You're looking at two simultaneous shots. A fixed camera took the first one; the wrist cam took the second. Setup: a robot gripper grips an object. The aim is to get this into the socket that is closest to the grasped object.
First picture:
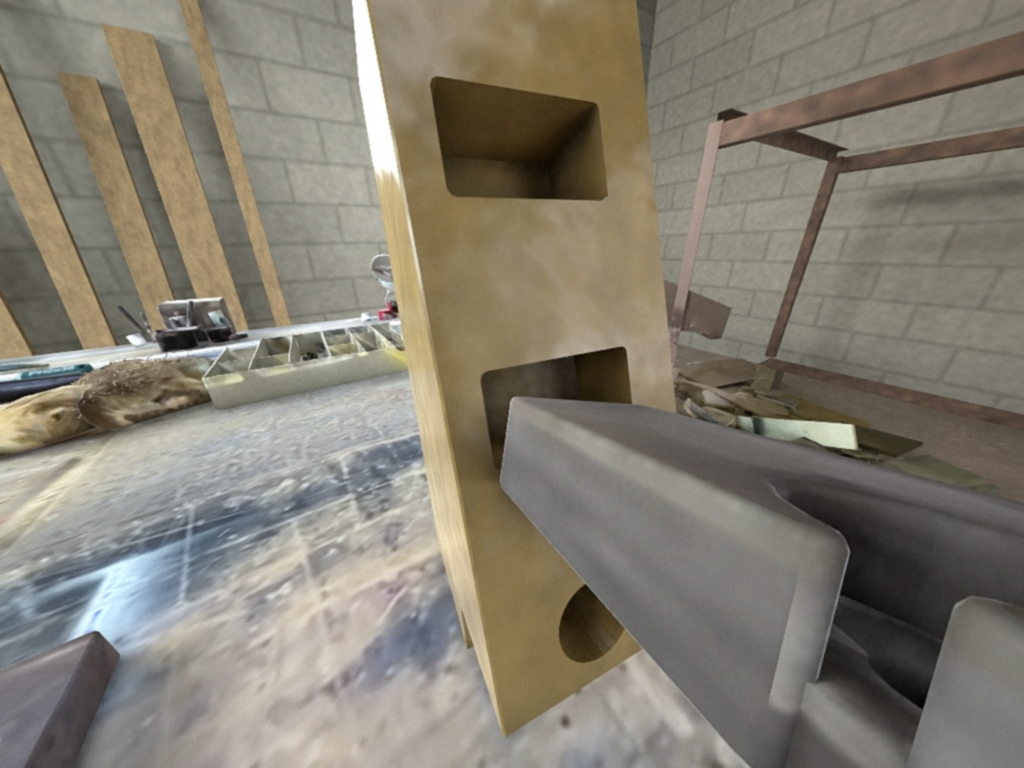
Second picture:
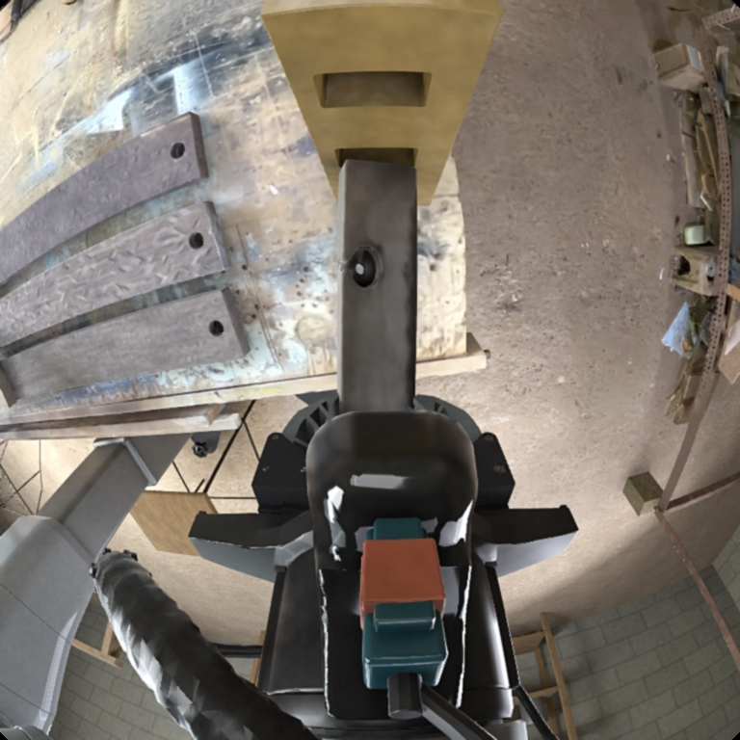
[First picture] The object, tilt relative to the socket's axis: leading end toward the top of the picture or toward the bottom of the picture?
Up
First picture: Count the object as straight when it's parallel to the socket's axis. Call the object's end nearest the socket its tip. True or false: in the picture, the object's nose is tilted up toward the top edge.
True
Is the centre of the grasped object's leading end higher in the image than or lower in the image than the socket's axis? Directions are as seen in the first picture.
Lower
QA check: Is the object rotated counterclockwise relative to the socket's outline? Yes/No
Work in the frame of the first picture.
No
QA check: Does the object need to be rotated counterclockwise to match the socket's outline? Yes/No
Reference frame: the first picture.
Yes
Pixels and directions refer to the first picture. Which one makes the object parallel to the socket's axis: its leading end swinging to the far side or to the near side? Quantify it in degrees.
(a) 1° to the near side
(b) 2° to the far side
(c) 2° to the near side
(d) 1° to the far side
b
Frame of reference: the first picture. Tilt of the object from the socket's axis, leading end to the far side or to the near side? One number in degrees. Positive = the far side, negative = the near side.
-2
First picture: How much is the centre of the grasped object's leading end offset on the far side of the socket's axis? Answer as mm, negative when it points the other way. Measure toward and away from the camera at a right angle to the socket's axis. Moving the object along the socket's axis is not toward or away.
4
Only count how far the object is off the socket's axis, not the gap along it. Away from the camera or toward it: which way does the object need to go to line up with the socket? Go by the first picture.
toward
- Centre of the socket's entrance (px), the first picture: [565, 403]
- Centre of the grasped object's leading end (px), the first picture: [572, 440]
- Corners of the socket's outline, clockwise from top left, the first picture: [478, 372], [625, 345], [635, 428], [495, 471]
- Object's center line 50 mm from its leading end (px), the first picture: [813, 559]
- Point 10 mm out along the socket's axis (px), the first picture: [588, 408]
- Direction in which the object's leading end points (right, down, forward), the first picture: [-0.39, -0.12, 0.91]
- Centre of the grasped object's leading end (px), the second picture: [376, 166]
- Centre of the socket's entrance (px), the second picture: [376, 157]
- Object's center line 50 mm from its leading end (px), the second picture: [376, 249]
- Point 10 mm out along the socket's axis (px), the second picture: [376, 173]
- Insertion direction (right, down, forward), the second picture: [0.00, -0.99, -0.12]
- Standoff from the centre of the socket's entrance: 1 mm
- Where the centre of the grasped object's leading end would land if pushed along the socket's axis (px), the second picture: [376, 165]
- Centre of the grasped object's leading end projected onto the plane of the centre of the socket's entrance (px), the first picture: [569, 439]
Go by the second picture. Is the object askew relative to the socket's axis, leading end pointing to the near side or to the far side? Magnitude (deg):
Near side, 4°
